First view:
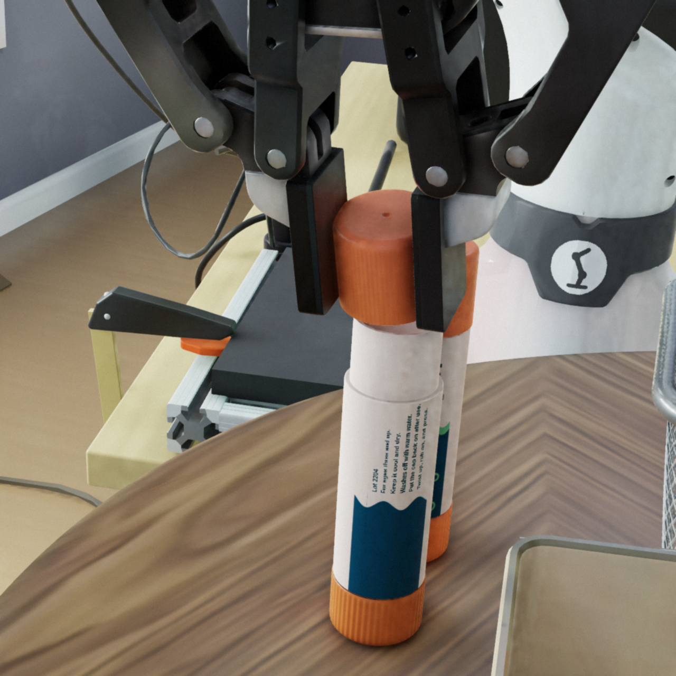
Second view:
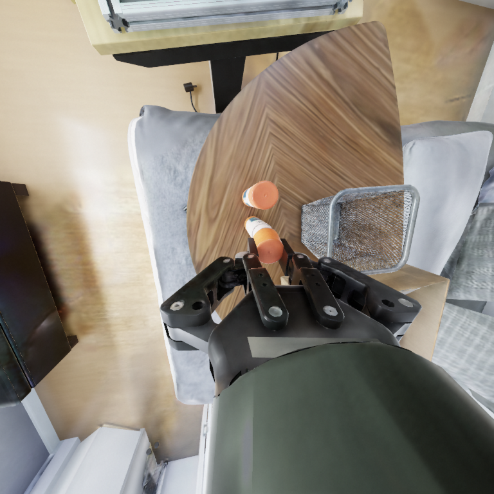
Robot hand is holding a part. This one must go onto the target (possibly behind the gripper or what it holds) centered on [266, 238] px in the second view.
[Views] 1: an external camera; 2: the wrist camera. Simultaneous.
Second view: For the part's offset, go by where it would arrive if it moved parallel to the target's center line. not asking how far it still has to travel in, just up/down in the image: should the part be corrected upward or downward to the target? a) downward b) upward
b

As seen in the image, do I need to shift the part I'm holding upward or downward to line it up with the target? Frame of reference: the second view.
upward

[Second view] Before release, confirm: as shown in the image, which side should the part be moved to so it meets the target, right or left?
Right

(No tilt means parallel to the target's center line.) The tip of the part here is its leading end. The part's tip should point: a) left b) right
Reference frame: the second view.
a

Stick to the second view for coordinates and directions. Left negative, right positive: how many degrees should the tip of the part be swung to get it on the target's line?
-3°

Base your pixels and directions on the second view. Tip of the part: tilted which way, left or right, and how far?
3° to the right

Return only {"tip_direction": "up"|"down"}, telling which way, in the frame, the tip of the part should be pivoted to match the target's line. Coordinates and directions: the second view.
{"tip_direction": "down"}
